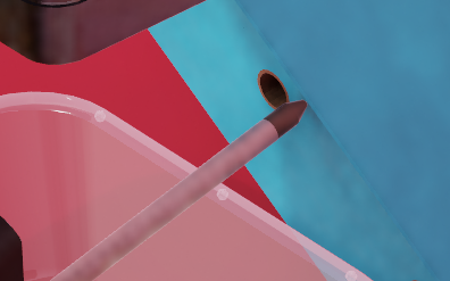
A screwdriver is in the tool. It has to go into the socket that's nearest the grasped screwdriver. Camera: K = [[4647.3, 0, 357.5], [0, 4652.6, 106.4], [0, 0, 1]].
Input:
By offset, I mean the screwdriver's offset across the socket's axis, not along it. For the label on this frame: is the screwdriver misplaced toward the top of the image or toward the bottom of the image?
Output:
Bottom

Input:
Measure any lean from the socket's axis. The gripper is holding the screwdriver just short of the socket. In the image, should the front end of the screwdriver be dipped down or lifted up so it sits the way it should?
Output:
down

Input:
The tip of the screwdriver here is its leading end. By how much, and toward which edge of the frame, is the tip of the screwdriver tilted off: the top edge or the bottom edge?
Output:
5° toward the top edge

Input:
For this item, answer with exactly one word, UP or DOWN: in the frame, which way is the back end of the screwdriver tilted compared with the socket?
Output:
DOWN

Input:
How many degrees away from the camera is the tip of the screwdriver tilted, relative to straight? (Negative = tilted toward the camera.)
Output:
-5°

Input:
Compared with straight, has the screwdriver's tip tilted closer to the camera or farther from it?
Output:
Closer to the camera.

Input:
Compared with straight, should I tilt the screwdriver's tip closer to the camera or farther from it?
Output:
Farther from the camera.

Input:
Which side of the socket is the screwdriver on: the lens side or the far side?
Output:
the lens side

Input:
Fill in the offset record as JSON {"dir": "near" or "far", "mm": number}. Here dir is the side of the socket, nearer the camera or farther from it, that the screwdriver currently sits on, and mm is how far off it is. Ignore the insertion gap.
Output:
{"dir": "near", "mm": 9}
